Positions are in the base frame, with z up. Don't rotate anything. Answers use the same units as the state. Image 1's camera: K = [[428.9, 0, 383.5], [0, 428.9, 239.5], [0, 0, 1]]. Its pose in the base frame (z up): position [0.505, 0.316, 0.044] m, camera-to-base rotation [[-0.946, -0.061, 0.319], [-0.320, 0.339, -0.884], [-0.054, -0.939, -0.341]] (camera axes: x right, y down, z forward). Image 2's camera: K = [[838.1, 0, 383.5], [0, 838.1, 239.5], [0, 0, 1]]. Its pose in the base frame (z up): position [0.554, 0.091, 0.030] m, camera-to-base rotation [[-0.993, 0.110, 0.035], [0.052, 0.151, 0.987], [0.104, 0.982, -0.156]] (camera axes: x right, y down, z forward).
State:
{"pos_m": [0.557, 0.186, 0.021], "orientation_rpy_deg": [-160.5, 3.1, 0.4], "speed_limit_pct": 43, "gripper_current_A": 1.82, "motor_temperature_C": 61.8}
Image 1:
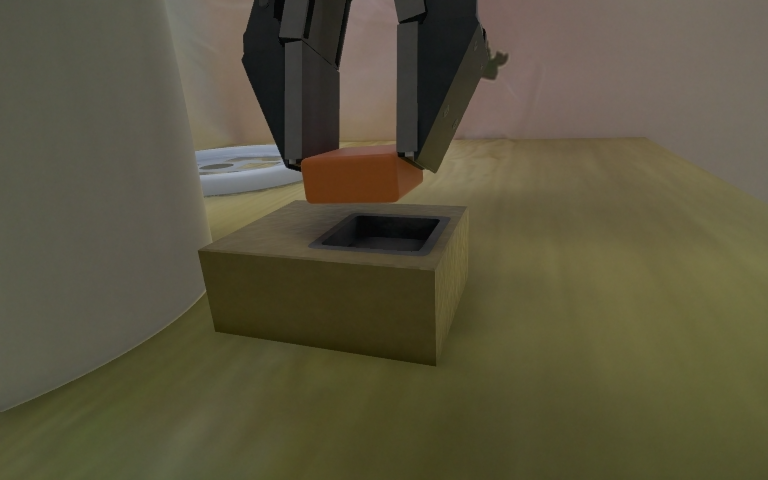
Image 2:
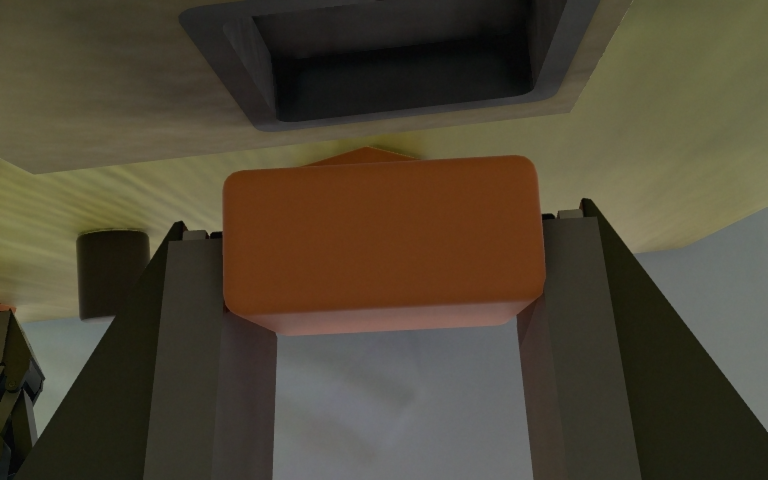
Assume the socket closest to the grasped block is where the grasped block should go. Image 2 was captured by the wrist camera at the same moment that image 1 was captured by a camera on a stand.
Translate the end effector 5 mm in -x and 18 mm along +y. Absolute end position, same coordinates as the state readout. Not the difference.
[0.552, 0.204, 0.021]
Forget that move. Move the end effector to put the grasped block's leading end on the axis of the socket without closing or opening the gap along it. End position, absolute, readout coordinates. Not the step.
[0.553, 0.183, 0.021]
